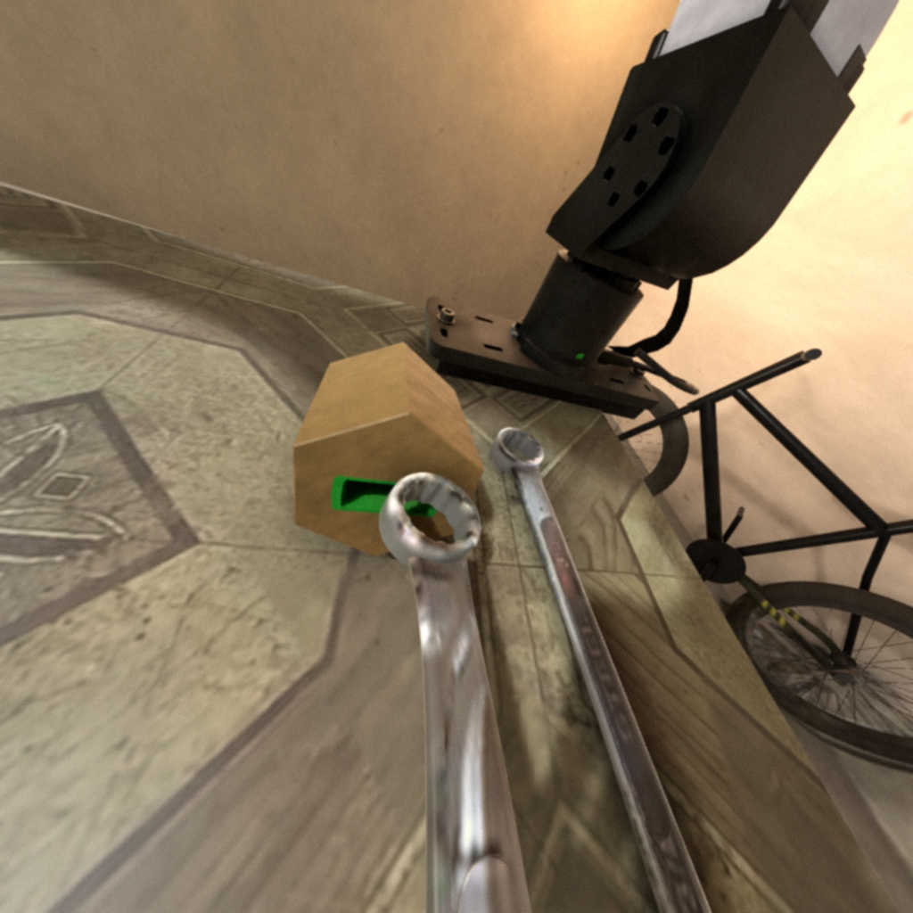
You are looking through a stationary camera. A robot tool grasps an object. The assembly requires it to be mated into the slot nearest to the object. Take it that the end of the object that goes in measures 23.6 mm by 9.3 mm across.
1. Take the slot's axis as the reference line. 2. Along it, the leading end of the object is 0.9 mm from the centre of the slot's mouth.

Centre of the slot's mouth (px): [388, 498]
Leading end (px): [428, 483]
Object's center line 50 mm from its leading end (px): [451, 741]
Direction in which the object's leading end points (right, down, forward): [-0.14, -0.66, 0.74]
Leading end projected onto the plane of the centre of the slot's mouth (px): [428, 481]

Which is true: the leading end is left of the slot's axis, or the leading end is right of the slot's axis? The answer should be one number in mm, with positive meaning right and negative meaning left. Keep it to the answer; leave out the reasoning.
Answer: +10.8

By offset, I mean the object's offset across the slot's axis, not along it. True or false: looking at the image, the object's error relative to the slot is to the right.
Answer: True

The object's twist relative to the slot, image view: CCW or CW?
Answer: CW

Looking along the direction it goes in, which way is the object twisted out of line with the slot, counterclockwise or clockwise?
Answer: It's twisted 12° clockwise out of line.

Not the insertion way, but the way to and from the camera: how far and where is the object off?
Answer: 5.2 mm too close to the camera

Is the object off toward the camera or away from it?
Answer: toward

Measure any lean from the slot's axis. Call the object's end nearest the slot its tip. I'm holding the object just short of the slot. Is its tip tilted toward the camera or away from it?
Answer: Toward the camera.

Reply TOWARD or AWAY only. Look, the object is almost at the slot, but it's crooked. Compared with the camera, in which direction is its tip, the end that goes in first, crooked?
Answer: TOWARD
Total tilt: 4 degrees
